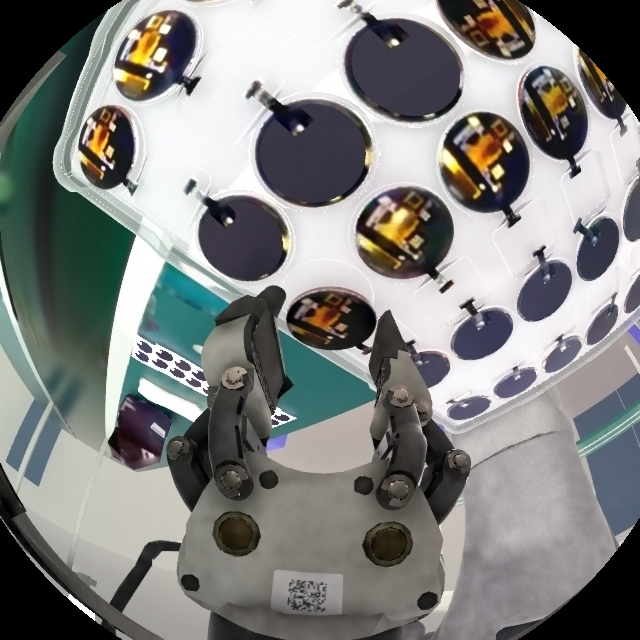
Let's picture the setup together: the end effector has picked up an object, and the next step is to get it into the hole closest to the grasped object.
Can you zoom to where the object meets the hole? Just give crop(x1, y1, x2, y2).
crop(230, 200, 400, 370)
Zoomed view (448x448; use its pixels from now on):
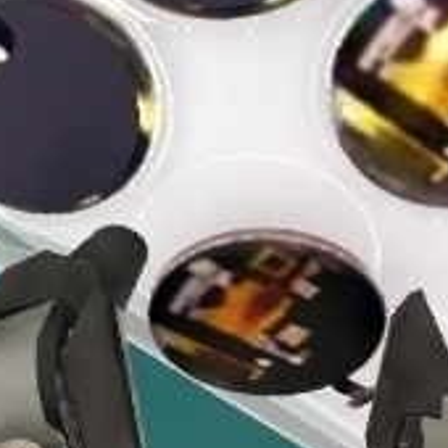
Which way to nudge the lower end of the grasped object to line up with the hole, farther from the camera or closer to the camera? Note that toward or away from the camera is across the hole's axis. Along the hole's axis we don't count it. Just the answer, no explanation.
closer
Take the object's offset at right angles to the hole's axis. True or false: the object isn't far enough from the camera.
False
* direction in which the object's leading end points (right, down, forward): [0.05, -0.74, 0.66]
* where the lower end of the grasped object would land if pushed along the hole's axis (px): [268, 293]
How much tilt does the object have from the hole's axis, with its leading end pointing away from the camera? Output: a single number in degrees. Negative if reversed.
-6
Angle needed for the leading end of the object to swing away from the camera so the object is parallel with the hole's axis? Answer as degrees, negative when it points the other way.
6
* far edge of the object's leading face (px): [261, 385]
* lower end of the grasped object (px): [266, 315]
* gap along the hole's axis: 6.7 mm
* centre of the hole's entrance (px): [253, 269]
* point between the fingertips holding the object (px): [266, 316]
